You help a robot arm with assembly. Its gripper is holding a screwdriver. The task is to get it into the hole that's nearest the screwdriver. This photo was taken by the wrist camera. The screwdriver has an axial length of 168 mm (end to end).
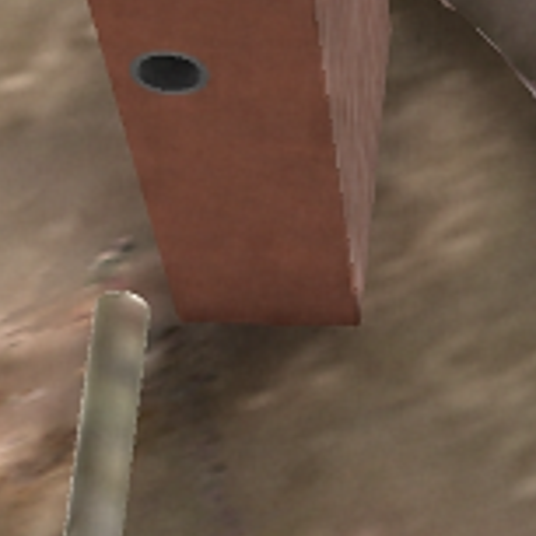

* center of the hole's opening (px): [169, 73]
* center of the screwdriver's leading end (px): [123, 301]
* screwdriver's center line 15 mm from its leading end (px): [103, 434]
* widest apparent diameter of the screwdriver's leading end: 56 px
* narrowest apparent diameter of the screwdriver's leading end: 28 px
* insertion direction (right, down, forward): [0.13, -0.94, 0.31]
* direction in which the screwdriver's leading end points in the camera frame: [0.14, -0.94, 0.32]
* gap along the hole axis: 27.1 mm
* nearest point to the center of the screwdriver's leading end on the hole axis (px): [138, 304]
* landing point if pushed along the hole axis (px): [154, 70]

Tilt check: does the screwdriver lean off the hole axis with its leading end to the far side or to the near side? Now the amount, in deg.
1 degree to the far side

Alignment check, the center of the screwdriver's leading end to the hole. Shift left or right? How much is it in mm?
1.5 mm right

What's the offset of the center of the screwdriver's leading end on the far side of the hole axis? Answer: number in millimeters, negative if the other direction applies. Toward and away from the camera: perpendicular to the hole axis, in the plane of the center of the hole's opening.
-0.1
